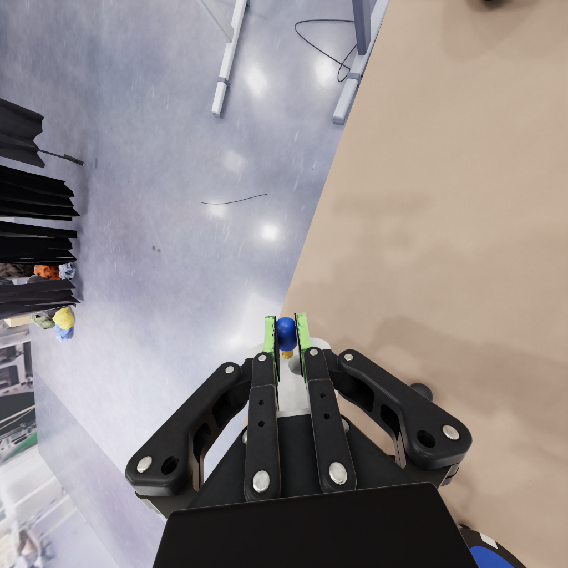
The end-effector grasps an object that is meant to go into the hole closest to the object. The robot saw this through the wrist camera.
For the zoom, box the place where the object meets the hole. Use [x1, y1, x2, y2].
[230, 290, 330, 390]
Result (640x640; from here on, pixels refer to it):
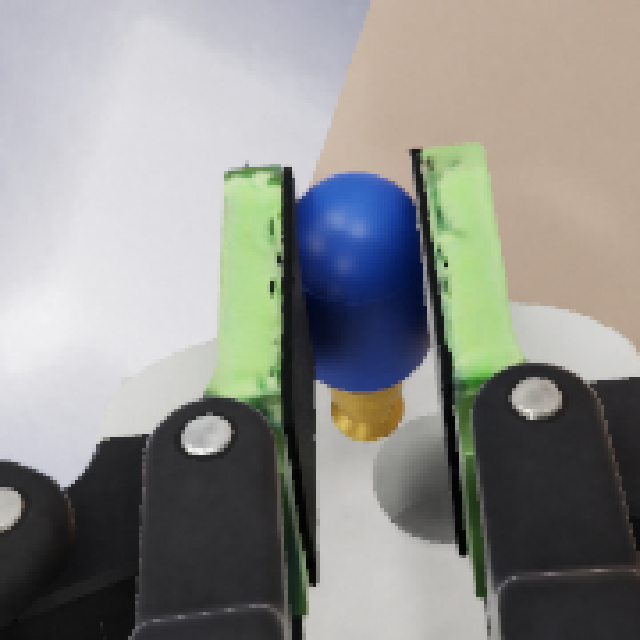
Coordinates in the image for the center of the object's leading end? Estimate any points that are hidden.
(368, 416)
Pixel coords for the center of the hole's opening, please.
(443, 476)
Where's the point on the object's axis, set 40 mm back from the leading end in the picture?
(354, 217)
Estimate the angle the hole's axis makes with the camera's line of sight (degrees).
31 degrees
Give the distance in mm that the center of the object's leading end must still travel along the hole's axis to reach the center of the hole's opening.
12.9 mm
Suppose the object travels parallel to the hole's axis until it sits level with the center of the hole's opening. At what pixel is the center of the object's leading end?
(371, 468)
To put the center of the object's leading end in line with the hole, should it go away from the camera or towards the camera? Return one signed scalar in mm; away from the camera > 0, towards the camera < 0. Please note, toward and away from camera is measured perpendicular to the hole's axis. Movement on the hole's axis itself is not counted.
-1.3
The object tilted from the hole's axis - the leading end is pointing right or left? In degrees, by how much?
0 degrees
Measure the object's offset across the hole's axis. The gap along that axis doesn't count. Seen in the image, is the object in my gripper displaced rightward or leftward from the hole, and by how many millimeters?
Leftward, 10.2 mm
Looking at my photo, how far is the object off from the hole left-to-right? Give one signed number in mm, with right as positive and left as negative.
-10.2 mm
